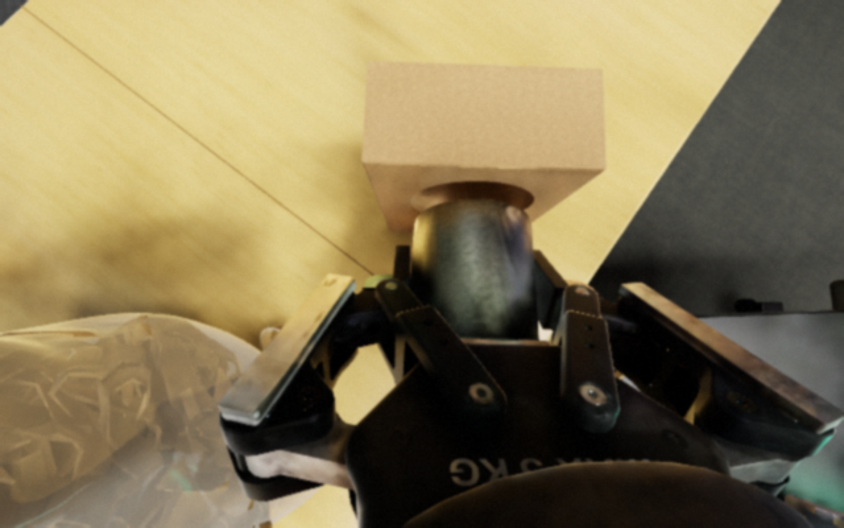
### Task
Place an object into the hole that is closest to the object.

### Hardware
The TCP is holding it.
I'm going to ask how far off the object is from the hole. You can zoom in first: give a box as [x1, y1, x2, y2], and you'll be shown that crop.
[320, 130, 580, 390]
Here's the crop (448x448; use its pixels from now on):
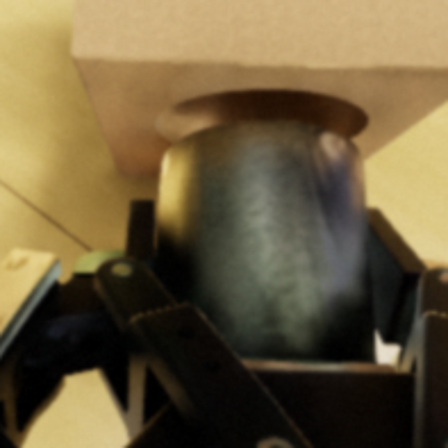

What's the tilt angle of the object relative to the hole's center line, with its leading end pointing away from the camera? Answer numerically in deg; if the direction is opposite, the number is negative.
+7

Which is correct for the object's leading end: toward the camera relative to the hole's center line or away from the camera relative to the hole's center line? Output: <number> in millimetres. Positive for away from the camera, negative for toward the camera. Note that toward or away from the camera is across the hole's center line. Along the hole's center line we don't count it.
+3.1
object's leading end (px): (260, 158)
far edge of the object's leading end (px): (259, 189)
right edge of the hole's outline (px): (368, 126)
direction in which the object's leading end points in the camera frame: [0.05, -0.97, 0.24]
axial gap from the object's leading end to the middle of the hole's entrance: 8.1 mm
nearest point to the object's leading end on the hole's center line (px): (258, 155)
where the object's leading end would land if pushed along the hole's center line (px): (260, 131)
